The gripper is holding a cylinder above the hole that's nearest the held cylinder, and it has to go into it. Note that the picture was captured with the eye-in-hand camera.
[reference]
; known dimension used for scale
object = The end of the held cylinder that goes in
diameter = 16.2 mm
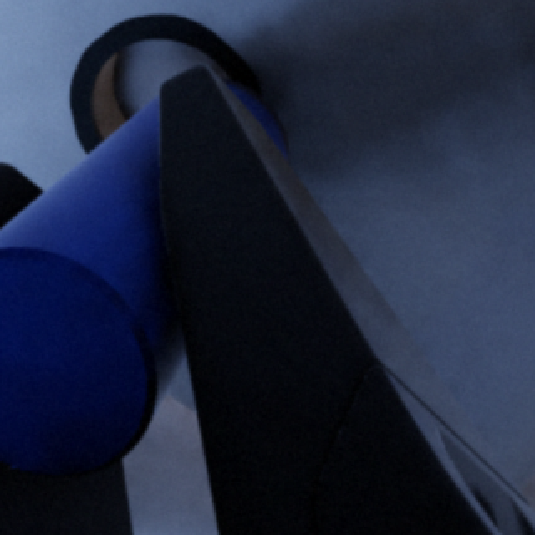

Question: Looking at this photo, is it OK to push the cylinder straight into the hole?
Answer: No. Tilt the cylinder's back end 8° down in the image, pivoting on its leading end. Shift the cylinder 6.4 mm left and 1.3 mm up in the image. Then push it straight in.
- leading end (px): x=212, y=151
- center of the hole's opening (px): x=165, y=114
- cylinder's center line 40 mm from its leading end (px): x=82, y=305
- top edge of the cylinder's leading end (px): x=219, y=75
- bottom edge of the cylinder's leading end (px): x=204, y=224
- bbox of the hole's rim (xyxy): [90, 39, 243, 185]
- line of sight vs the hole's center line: 28°
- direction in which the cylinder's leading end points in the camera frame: [0.35, -0.28, 0.89]
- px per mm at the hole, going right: 9.0
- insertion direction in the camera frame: [0.35, -0.42, 0.84]
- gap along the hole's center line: 4.5 mm
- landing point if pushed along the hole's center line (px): x=222, y=134
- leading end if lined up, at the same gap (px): x=153, y=131
